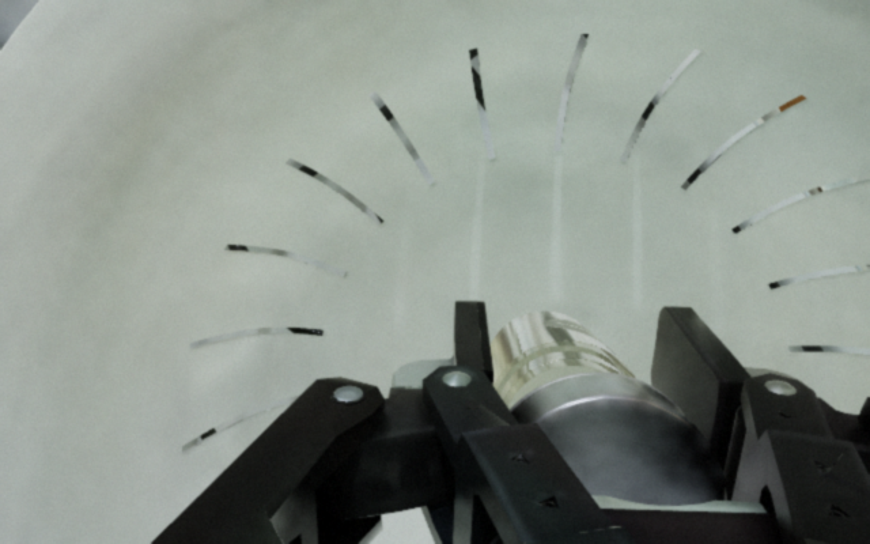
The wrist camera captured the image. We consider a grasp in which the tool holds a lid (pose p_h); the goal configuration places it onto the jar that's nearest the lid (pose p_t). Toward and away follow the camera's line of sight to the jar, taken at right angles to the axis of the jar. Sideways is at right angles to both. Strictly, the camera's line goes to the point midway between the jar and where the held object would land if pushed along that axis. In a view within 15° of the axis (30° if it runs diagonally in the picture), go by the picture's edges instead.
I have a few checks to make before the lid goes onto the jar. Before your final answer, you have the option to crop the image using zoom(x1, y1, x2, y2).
zoom(430, 204, 770, 544)
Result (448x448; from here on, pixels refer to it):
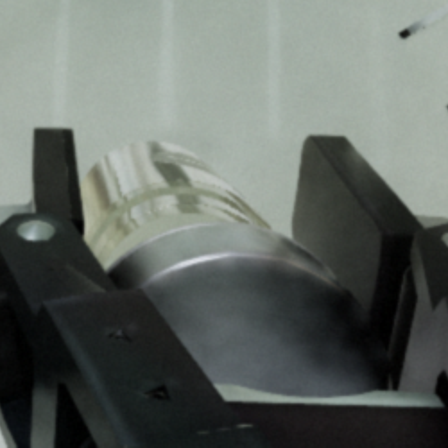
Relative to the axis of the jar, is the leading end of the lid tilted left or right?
Left
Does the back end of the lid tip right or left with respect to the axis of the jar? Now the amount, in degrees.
Right, 2°
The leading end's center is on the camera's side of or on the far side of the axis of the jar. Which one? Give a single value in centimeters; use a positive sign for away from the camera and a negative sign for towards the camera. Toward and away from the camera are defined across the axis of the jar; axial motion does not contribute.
-0.1
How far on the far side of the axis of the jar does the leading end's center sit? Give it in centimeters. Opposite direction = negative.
-0.1
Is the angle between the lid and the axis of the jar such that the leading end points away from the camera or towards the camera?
Towards
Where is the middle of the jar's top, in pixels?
(189, 307)
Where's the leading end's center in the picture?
(213, 360)
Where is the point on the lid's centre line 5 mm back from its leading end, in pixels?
(221, 375)
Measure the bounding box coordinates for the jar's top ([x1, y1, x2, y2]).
[85, 204, 295, 408]
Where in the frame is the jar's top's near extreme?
(148, 211)
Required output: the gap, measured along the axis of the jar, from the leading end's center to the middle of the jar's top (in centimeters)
3.0 cm
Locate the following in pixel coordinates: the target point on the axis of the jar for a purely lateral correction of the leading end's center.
(214, 364)
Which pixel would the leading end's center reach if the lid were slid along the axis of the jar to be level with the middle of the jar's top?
(188, 304)
